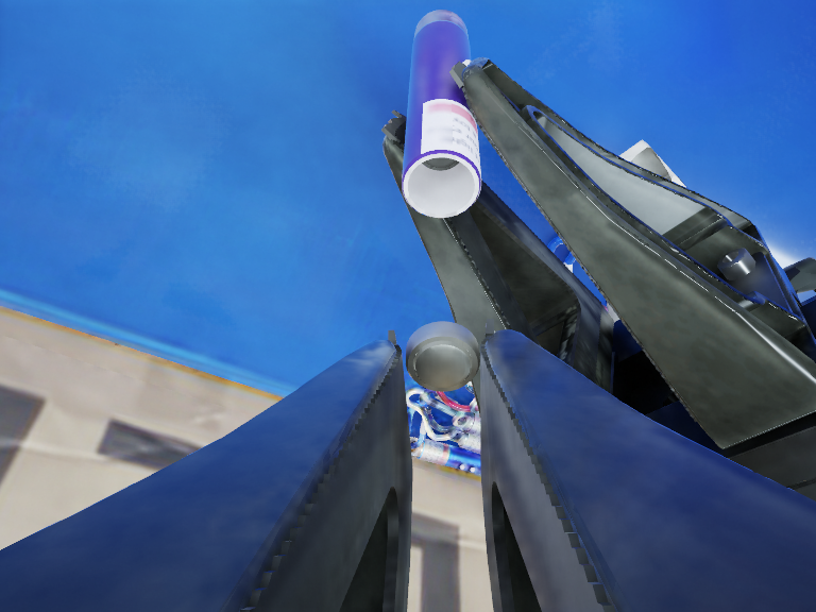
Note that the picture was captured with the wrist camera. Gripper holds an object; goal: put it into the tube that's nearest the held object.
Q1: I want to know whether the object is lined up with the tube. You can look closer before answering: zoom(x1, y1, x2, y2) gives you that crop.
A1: zoom(260, 80, 640, 460)
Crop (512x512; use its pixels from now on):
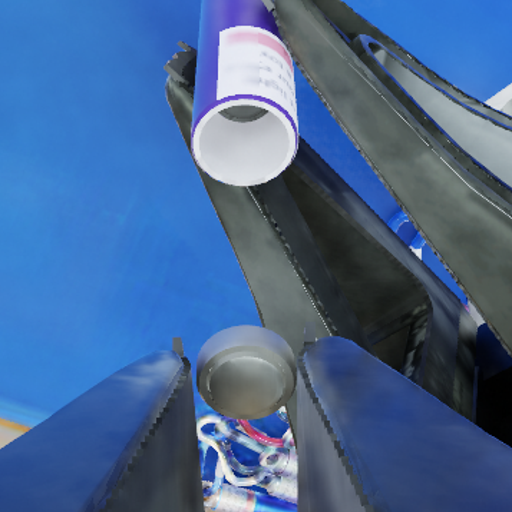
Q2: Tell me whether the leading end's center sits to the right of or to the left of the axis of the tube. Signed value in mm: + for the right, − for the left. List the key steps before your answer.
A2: Leading end at (245, 363), tube at (244, 143)
Gap along the axis ≈ 35.2 mm
Pushed straight in, it lands at (241, 145)
Its miss has a component of 2.8 px to the left
Scale that way ≈ 8.41 px/mm
Offset = 2.8 / 8.41 = 0.3 mm
=> -0.3
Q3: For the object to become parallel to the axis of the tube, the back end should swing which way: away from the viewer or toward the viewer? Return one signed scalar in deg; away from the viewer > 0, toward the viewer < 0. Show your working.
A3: Leading end at (245, 363)
10 mm back along its center line: (248, 437)
If it were straight, that would be at (247, 453)
The difference has a component of 14.3 px toward the viewer
At about 7.59 px/mm, that's 14.3 / 7.59 = 1.9 mm
Its back end leans asin(1.9 / 10) = 11° that way, so its leading end points away from the viewer
=> 11
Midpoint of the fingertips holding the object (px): (245, 405)
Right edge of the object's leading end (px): (295, 362)
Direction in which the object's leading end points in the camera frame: [0.03, -0.54, 0.84]
